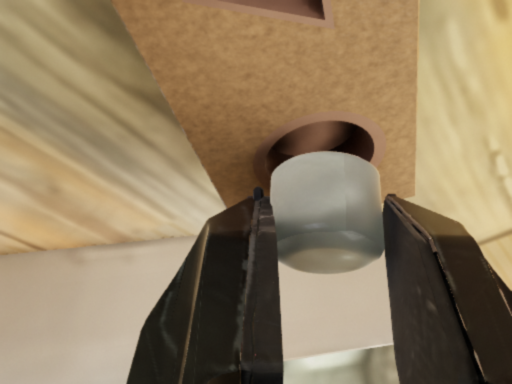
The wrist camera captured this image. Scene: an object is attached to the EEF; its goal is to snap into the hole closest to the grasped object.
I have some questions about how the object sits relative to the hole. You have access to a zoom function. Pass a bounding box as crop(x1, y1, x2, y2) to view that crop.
crop(220, 80, 480, 340)
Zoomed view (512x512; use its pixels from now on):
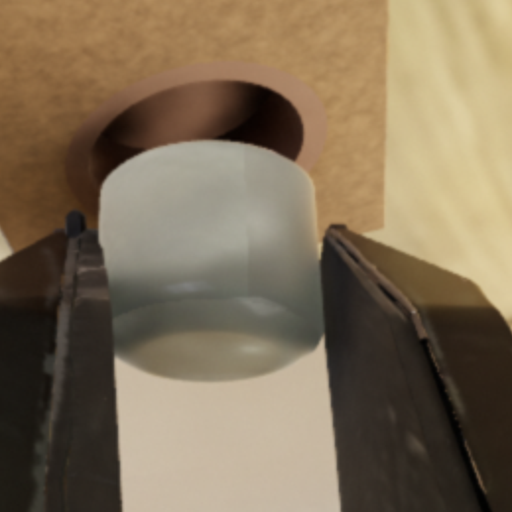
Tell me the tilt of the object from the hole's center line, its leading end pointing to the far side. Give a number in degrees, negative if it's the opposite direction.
-6
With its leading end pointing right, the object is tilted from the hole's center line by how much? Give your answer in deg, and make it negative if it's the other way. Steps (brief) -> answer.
Leading end at (205, 193)
10 mm back along its center line: (207, 282)
If it were straight, that would be at (225, 274)
The difference has a component of 19.6 px left
At about 10.26 px/mm, that's 19.6 / 10.26 = 1.9 mm
Its rear end leans asin(1.9 / 10) = 11° that way, so its leading end points right
Final answer: +11
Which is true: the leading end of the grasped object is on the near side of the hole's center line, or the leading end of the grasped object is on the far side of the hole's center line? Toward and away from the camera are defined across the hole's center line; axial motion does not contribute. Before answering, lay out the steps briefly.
Leading end at (205, 193), hole at (196, 155)
Gap along the axis ≈ 6.5 mm
Pushed straight in, it lands at (194, 145)
Its miss has a component of 10.1 px to the near side
Scale that way ≈ 5.7 px/mm
Offset = 10.1 / 5.7 = 1.8 mm
Final answer: near side
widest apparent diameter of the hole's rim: 219 px
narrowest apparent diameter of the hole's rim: 133 px
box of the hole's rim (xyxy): [89, 79, 304, 219]
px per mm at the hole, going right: 9.3
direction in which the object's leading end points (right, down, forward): [0.05, -0.89, 0.46]
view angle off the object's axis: 61°
